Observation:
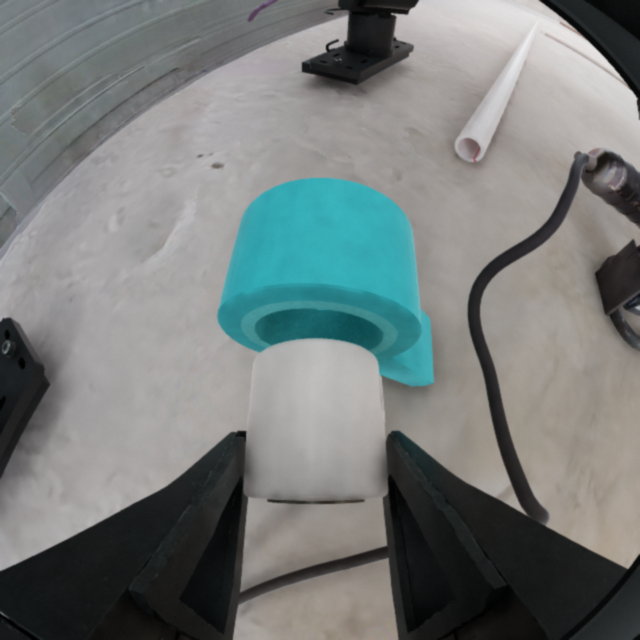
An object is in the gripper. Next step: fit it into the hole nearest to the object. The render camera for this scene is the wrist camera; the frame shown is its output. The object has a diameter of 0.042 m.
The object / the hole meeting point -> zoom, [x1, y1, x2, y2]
[170, 190, 500, 520]
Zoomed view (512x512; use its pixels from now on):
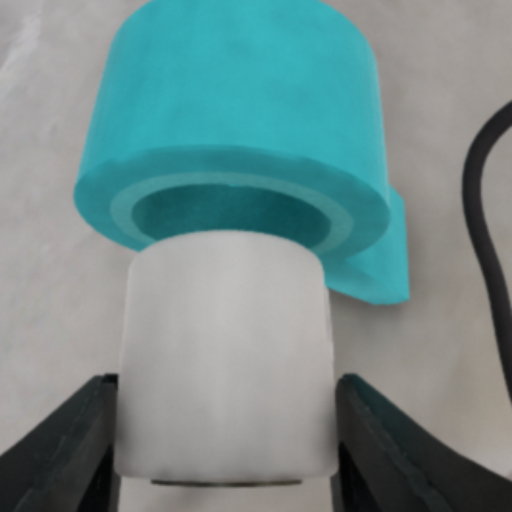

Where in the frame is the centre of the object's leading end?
[226, 273]

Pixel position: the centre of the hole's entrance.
[230, 227]

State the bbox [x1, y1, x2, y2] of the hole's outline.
[131, 184, 331, 258]

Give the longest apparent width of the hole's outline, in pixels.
200 px

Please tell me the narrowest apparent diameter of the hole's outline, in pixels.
73 px

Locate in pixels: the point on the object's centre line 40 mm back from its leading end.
[226, 463]

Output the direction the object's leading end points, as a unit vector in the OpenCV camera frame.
[0.00, -0.85, 0.53]

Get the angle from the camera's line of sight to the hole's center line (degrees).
69 degrees

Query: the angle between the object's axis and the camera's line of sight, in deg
67 degrees

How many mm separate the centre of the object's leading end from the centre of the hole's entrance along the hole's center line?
11.6 mm

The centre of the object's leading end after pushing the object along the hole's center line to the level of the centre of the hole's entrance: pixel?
[230, 223]

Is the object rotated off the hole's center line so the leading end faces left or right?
left

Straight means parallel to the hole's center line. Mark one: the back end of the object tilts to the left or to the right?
right

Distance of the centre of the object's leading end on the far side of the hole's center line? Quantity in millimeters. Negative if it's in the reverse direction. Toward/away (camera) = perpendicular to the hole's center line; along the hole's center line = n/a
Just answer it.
-2.5

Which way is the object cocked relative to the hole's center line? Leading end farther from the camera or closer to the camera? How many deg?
farther, 8 degrees

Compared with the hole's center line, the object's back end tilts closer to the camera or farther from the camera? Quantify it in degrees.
closer, 8 degrees
